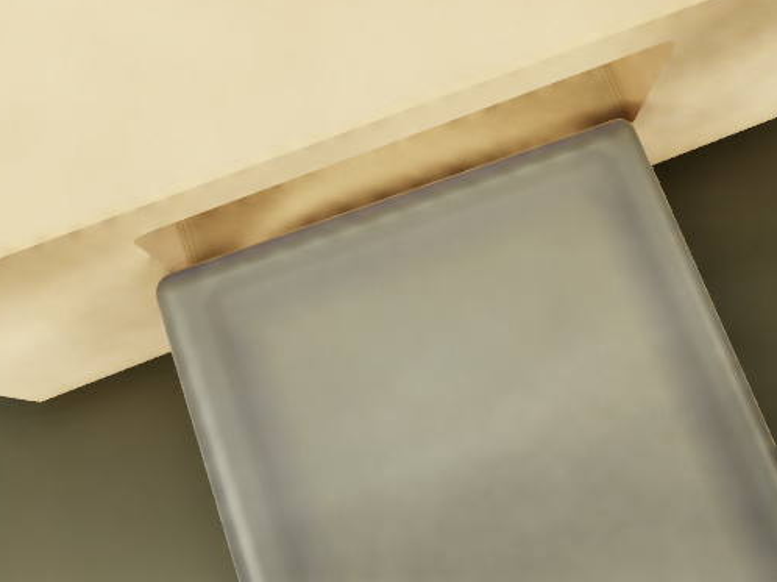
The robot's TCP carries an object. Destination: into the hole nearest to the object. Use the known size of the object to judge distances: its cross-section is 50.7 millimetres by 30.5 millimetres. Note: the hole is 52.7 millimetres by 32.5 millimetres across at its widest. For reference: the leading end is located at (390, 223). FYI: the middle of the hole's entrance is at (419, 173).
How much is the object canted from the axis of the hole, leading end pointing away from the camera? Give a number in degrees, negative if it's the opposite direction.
0
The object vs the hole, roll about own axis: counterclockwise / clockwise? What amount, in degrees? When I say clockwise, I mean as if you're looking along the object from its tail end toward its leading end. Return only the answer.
clockwise, 9°
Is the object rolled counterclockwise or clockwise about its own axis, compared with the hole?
clockwise
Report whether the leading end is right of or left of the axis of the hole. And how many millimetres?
left, 4.7 mm
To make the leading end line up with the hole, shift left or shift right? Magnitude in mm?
right, 4.7 mm
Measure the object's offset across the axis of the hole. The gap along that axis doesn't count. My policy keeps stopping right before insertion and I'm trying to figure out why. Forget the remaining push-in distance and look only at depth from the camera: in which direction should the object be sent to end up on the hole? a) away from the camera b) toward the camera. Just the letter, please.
b
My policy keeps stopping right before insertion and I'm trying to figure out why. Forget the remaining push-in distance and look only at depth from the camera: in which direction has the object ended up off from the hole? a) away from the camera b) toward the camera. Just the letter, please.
a
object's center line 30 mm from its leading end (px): (490, 499)
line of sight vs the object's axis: 79°
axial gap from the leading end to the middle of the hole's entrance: 1.7 mm
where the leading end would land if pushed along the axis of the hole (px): (384, 208)
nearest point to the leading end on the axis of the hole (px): (425, 189)
